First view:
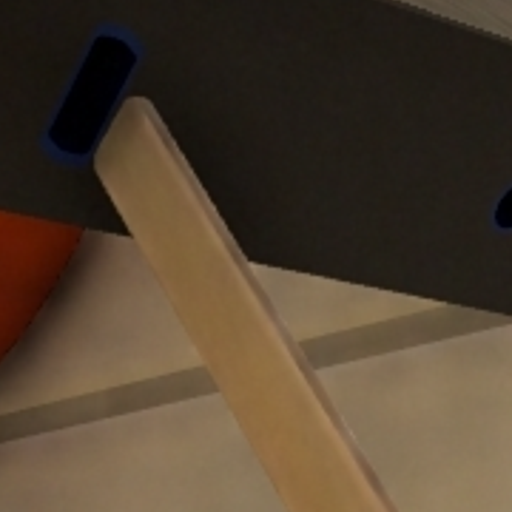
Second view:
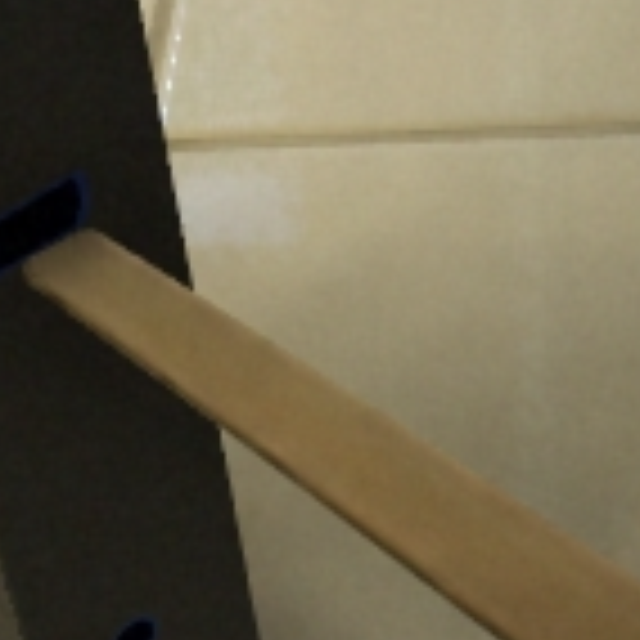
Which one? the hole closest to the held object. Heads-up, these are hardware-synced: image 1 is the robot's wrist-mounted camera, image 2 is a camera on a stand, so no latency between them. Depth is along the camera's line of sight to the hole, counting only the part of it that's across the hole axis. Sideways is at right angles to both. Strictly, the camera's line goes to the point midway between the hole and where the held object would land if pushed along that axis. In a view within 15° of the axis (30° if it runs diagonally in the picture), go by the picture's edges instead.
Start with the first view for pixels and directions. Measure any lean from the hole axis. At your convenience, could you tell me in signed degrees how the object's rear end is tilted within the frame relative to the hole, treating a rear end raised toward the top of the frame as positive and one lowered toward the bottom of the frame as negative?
-11°
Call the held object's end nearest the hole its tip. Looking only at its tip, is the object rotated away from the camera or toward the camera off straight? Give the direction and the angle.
Away from the camera, 8°
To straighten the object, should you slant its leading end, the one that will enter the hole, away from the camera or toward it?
toward
